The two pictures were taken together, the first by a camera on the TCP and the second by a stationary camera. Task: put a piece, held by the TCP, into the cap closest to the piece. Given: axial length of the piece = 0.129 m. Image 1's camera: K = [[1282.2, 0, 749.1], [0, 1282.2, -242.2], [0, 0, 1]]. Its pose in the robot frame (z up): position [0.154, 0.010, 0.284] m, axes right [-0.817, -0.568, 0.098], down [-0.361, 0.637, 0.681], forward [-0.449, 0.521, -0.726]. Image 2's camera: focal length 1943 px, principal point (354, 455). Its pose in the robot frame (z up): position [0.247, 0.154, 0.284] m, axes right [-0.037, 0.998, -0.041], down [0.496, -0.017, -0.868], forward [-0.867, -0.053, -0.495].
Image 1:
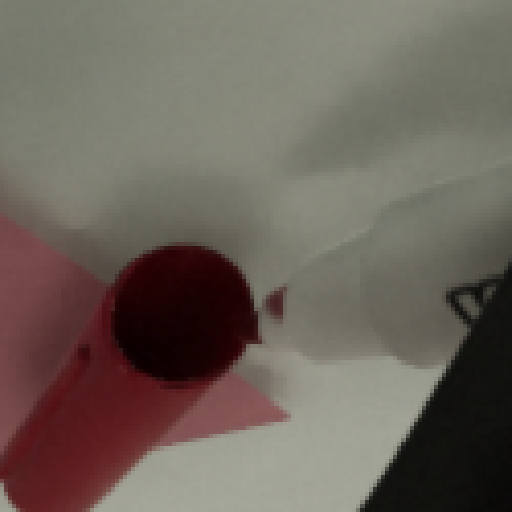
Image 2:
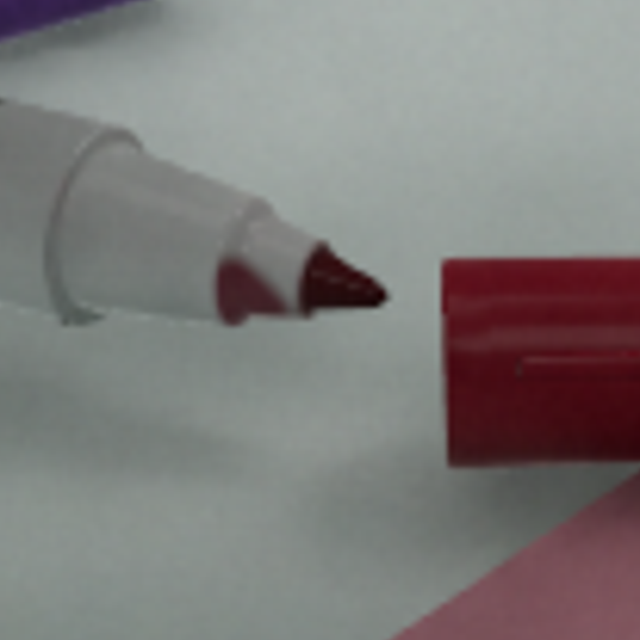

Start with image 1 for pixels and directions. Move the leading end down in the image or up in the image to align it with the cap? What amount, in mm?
up, 2.4 mm
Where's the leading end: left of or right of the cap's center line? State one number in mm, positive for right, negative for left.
+5.4
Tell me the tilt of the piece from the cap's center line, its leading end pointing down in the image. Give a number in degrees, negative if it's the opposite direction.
-2
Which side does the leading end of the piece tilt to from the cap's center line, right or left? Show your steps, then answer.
Leading end at (237, 334)
30 mm back along its center line: (458, 267)
If it were straight, that would be at (354, 201)
The difference has a component of 126.4 px right
At about 10.25 px/mm, that's 126.4 / 10.25 = 12.3 mm
Its rear end leans asin(12.3 / 30) = 24° that way, so its leading end points left
Final answer: left
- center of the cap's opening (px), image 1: (182, 313)
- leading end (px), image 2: (390, 299)
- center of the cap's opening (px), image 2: (444, 364)
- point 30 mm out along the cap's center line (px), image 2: (36, 374)
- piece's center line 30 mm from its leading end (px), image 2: (50, 213)
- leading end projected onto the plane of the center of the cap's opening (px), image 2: (443, 297)
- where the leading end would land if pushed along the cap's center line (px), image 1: (223, 349)
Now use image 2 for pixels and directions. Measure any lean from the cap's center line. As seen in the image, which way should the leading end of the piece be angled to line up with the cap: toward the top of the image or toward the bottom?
top
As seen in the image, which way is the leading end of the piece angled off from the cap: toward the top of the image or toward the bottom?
bottom
